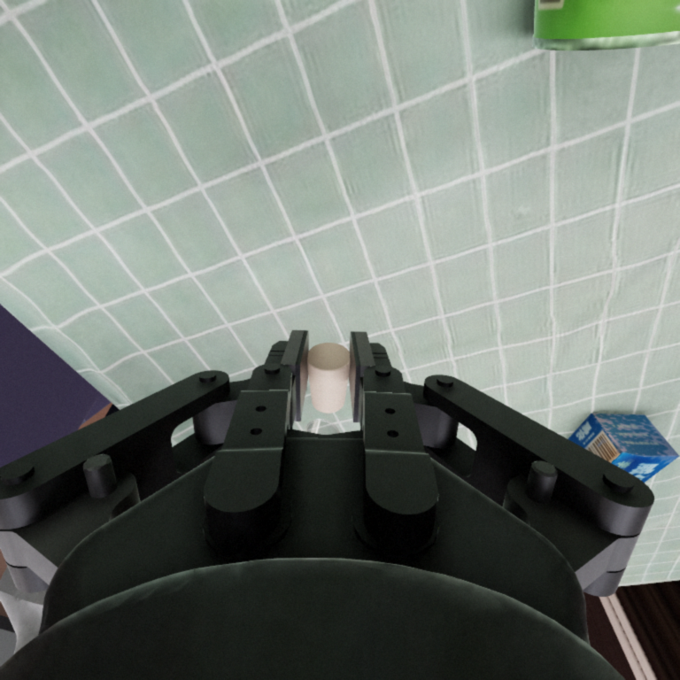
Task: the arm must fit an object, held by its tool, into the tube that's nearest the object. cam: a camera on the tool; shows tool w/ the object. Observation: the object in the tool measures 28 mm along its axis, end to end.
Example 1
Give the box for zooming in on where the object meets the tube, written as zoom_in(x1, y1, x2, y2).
zoom_in(250, 300, 410, 460)
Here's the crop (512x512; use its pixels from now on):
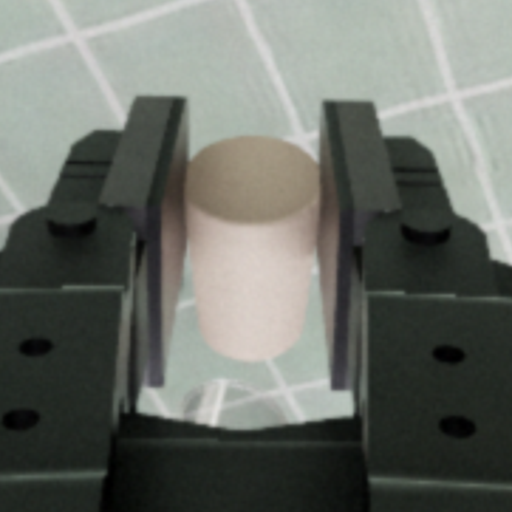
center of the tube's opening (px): (232, 427)
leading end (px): (251, 322)
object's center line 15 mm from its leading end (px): (252, 248)
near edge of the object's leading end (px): (238, 362)
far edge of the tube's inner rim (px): (245, 386)
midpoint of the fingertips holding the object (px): (252, 187)
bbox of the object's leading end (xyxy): [198, 284, 304, 363]
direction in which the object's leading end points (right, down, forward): [-0.03, 0.79, 0.61]
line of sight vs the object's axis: 43°
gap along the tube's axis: 25.9 mm
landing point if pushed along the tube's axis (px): (219, 425)
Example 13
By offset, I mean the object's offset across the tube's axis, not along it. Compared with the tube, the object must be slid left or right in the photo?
Right
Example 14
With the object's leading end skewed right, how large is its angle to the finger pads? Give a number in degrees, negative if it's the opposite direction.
0
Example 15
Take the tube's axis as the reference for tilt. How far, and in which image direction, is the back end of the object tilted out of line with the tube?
12° to the left
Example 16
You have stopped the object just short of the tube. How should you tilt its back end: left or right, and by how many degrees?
Right, 12°
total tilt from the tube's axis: 12°
